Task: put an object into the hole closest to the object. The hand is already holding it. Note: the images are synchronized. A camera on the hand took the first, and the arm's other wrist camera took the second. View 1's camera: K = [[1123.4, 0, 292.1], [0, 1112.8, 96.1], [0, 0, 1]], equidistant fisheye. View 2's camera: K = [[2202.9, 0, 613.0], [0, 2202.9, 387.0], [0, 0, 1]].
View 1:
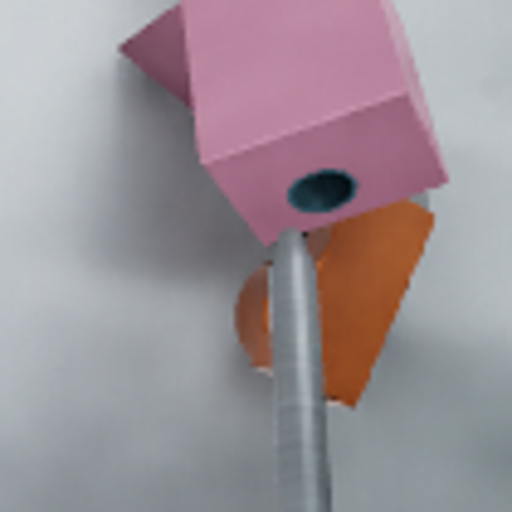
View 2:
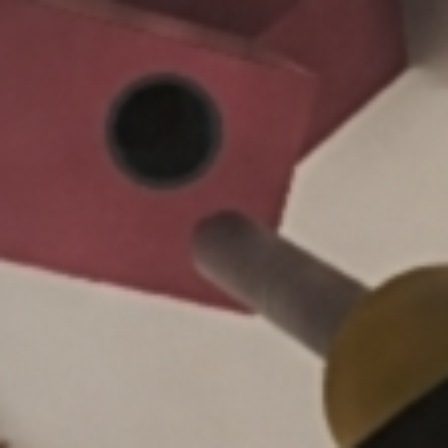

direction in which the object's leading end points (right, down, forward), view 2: [-0.44, -0.24, 0.86]
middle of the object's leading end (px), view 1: (290, 231)
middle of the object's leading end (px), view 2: (206, 234)

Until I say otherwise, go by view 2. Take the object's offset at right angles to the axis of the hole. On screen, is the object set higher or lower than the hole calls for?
lower
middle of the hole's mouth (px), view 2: (164, 131)
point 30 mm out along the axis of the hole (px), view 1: (361, 383)
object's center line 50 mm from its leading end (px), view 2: (428, 376)
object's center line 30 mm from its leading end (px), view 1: (302, 451)
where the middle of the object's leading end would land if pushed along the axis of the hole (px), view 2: (188, 214)
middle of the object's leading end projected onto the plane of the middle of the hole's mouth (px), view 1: (280, 175)
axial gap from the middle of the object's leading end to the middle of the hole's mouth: 9.3 mm

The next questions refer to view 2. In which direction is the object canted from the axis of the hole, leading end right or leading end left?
left
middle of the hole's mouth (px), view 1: (322, 192)
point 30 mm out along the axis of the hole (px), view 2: (225, 189)
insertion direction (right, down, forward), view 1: [-0.14, -0.73, 0.66]

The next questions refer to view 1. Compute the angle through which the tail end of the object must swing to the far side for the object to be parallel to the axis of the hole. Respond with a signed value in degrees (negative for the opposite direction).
-3

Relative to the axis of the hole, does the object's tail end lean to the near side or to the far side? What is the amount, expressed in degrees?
far side, 3 degrees

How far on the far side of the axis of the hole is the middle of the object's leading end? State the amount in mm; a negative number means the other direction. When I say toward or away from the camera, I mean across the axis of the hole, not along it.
-5.4
